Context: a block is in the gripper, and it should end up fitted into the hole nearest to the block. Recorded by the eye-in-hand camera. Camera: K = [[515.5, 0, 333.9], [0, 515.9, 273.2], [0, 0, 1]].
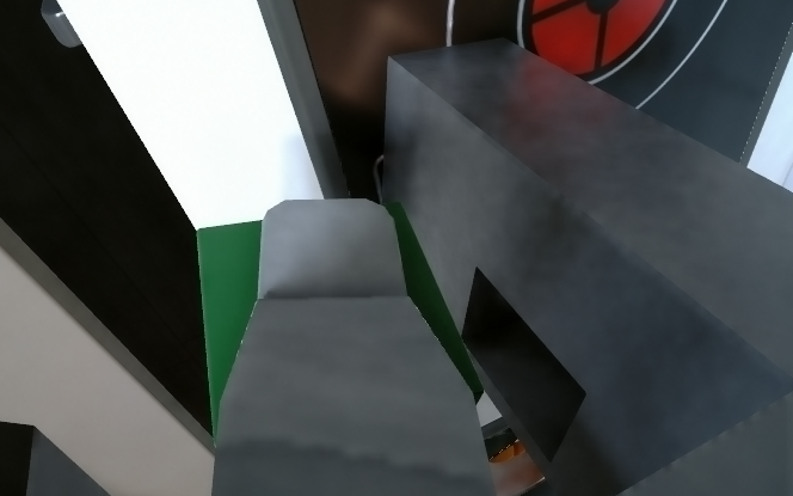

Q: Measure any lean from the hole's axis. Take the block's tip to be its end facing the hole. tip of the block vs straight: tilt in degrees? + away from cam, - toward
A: -2.6°
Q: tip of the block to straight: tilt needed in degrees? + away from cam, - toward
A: +2.6°
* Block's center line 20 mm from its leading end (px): (314, 346)
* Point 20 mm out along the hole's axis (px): (435, 386)
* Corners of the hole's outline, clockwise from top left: (476, 265), (587, 393), (550, 463), (460, 338)
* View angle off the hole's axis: 61.1 deg
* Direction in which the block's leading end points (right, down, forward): [0.97, -0.15, 0.17]
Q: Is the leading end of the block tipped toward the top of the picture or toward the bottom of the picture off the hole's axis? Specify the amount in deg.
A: 6.6 deg down
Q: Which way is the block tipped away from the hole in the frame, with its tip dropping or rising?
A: dropping
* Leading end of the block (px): (424, 327)
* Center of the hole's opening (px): (511, 360)
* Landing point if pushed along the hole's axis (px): (554, 287)
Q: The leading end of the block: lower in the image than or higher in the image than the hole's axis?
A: Higher
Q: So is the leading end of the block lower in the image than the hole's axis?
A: No
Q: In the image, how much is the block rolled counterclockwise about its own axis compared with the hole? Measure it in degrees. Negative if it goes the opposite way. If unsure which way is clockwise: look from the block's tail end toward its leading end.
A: -9.2
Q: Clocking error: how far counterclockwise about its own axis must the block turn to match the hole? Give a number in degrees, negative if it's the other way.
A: +9.2
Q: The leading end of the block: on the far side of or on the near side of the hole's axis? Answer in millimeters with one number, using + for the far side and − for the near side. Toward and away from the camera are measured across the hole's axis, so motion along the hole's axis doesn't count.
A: -25.3
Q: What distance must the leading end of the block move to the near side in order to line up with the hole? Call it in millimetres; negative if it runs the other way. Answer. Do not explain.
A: -25.3
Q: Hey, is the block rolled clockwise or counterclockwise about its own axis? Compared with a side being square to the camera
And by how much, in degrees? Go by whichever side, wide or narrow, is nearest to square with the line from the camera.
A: 30.5 deg counterclockwise
